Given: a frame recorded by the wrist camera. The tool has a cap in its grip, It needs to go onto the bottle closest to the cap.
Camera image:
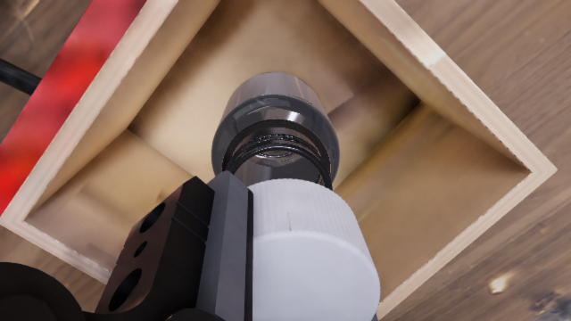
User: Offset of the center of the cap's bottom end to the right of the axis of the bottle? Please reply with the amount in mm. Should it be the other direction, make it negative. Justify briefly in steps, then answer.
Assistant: Leading end at [282, 244], bottle at [277, 196]
Gap along the axis ≈ 22.9 mm
Pushed straight on, it lands at [280, 198]
Its miss has a component of 2.5 px to the right
Scale that way ≈ 3.43 px/mm
Offset = 2.5 / 3.43 = 0.7 mm
Final answer: 0.7

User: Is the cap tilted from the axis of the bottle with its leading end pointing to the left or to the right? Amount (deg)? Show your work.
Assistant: Leading end at [282, 244]
10 mm back along its center line: [286, 275]
If it were straight, that would be at [283, 271]
The difference has a component of 2.1 px to the right
At about 4.67 px/mm, that's 2.1 / 4.67 = 0.4 mm
Its tail end leans asin(0.4 / 10) = 2° that way, so its leading end points to the left
Final answer: left, 2°

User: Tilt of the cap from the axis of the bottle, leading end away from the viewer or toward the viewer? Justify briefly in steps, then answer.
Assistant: If it were straight, the cap would be seen about 35° from end-on
It's seen about 41° from end-on
Its tail end leans 41 - 35 = 6° away from the viewer, so its leading end points toward the viewer
Final answer: toward
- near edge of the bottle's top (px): [275, 143]
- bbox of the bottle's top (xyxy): [221, 144, 333, 243]
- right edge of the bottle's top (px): [333, 194]
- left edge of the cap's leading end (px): [204, 250]
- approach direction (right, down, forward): [-0.04, -0.38, 0.92]
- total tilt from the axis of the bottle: 7°
